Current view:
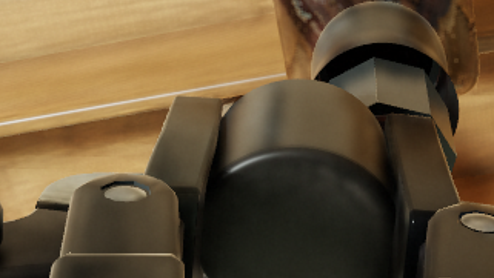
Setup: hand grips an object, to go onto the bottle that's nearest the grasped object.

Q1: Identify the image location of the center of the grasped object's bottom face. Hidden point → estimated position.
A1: x=299, y=157
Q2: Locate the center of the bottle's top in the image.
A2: x=385, y=165
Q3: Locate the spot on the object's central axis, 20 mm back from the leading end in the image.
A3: x=296, y=238
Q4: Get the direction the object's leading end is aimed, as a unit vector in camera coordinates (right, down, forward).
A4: [0.00, -0.38, 0.93]
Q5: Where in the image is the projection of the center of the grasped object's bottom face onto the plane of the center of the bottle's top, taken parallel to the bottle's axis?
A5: x=301, y=132
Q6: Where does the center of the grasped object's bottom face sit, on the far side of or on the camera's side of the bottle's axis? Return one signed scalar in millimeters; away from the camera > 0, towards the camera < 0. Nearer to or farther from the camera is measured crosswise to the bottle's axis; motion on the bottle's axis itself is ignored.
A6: -5.8
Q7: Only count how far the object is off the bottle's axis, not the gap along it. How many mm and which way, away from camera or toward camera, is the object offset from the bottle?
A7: 5.8 mm toward the camera.
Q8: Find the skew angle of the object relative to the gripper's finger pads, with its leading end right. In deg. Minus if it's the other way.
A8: -0.4
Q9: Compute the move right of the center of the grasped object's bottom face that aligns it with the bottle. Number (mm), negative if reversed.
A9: +12.9
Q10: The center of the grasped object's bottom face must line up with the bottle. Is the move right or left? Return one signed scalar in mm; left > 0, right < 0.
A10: -12.9
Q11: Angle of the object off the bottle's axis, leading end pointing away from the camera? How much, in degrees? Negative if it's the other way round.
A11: -0.5
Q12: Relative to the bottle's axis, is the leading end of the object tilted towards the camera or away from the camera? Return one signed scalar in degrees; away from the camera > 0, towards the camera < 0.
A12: -0.5
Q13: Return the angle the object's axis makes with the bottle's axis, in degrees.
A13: 0.9°
